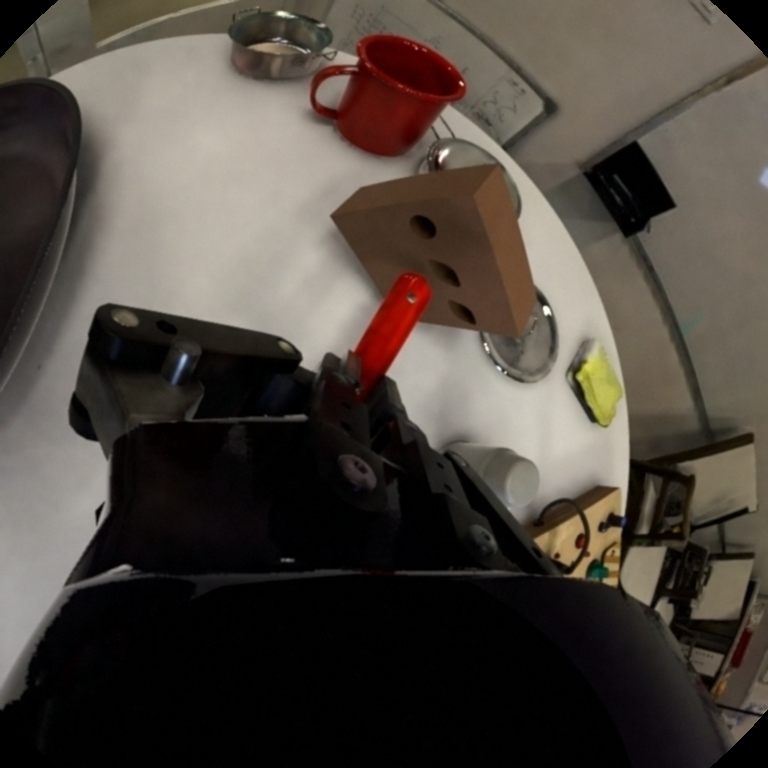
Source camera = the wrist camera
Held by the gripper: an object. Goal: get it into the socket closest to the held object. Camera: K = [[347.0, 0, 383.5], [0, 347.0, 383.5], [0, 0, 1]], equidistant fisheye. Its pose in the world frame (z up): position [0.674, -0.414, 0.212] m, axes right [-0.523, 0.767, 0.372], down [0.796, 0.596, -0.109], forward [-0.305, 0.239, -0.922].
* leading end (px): (420, 277)
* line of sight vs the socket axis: 51°
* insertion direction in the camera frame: [0.52, -0.80, 0.30]
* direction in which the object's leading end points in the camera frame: [0.47, -0.83, 0.28]
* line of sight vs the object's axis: 55°
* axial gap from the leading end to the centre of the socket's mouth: 9.7 mm
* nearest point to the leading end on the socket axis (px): (436, 285)
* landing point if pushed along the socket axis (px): (429, 265)
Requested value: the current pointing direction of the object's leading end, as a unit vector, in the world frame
[-1.00, -0.07, 0.01]
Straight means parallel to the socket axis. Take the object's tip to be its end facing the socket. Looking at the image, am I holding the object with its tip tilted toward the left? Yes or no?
Yes
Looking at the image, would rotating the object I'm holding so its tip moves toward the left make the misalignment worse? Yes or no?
Yes
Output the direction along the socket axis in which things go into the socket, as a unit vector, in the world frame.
[-1.00, 0.00, 0.00]
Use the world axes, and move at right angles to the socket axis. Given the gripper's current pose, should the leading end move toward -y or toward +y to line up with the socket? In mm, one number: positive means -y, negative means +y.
-8.1
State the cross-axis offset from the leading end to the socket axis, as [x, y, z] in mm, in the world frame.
[0.0, 8.1, 3.4]
